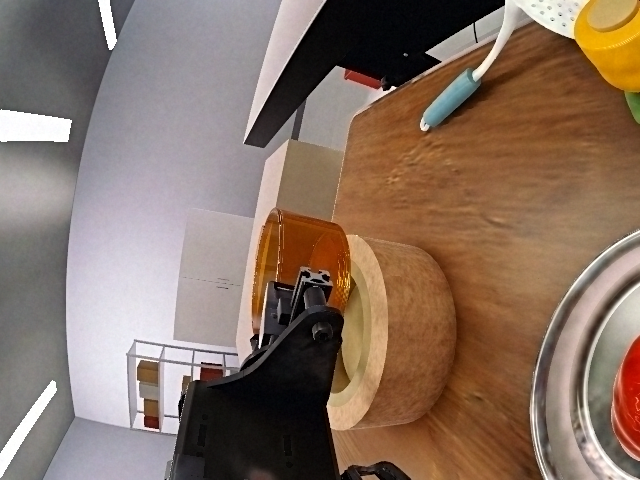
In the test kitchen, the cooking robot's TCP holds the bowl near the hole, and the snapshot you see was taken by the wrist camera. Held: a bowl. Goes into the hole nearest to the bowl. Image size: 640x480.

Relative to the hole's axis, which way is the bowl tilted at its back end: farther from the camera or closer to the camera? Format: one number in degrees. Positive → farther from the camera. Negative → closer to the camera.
0
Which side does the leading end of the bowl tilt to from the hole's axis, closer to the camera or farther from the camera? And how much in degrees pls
0°
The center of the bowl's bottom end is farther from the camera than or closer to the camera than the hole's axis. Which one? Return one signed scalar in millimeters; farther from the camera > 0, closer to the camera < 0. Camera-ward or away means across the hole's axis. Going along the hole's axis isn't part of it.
-6.2
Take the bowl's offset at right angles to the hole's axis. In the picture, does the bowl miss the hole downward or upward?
It misses upward in the picture.
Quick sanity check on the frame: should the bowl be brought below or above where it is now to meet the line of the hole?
Below
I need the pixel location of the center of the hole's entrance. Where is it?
[334, 331]
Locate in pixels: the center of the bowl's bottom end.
[325, 283]
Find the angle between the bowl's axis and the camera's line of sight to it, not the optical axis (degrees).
70
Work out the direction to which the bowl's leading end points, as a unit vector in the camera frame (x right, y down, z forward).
[0.94, 0.16, 0.31]
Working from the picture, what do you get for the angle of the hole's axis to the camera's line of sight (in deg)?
67
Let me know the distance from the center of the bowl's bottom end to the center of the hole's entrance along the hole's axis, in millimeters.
12.0
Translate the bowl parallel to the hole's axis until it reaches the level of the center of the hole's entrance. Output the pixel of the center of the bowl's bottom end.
[342, 285]
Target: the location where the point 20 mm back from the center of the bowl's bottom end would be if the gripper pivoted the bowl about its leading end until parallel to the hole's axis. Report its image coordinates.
[295, 279]
